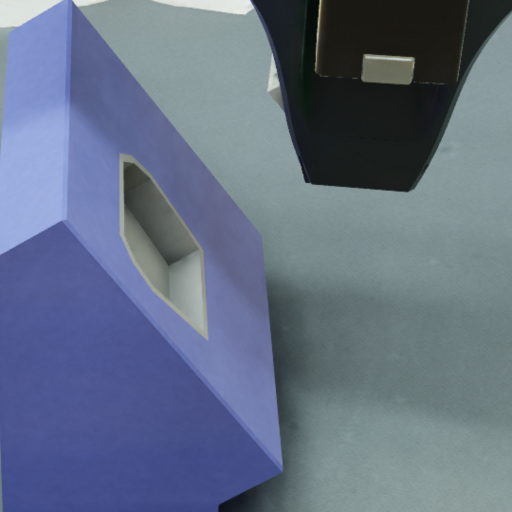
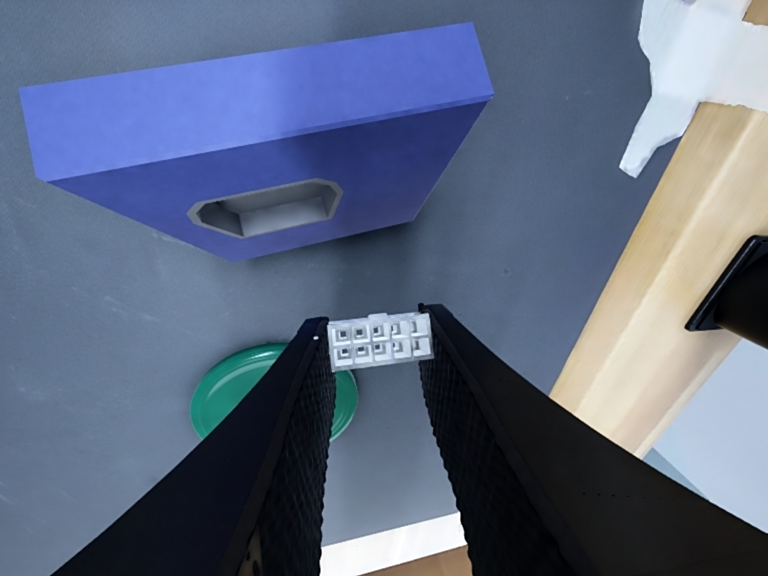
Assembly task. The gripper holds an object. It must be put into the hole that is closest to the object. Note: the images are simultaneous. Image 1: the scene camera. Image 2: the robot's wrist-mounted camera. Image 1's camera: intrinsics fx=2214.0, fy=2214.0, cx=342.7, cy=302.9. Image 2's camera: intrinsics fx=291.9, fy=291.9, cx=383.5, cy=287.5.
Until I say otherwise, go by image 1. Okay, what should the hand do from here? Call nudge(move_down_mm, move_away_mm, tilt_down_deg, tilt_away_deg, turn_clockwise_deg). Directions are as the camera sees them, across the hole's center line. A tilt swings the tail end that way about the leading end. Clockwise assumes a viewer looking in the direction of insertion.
nudge(10.4, -14.7, -3, 9, 0)
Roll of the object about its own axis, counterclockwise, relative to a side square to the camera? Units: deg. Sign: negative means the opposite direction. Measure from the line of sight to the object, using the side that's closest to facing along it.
31
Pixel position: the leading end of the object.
[302, 102]
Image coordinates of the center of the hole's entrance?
[163, 244]
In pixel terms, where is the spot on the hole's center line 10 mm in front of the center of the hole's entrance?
[209, 219]
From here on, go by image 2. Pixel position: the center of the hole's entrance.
[275, 212]
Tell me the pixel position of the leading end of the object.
[374, 315]
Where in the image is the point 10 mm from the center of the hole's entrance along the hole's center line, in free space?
[284, 249]
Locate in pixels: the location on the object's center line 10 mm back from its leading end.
[378, 354]
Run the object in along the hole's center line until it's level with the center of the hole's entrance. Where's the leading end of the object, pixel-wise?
[343, 196]
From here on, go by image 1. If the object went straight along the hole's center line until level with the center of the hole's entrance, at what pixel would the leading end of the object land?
[158, 183]
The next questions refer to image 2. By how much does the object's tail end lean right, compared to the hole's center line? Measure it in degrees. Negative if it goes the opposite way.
-9
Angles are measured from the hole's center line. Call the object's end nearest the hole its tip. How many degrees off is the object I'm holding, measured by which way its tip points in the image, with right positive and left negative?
9°
